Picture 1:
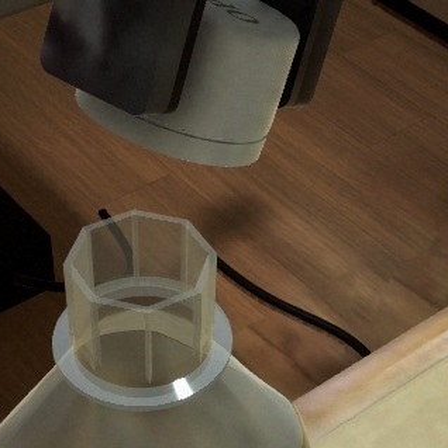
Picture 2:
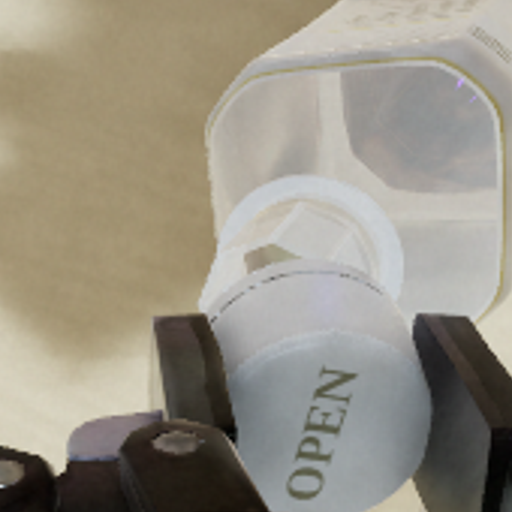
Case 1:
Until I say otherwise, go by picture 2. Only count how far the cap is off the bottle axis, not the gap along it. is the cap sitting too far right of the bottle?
yes

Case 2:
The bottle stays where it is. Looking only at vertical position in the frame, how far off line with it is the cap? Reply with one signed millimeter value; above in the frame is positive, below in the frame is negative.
+3.2 mm

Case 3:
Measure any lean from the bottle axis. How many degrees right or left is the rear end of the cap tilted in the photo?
24° right.

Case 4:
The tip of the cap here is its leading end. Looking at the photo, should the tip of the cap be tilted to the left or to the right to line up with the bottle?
To the right.
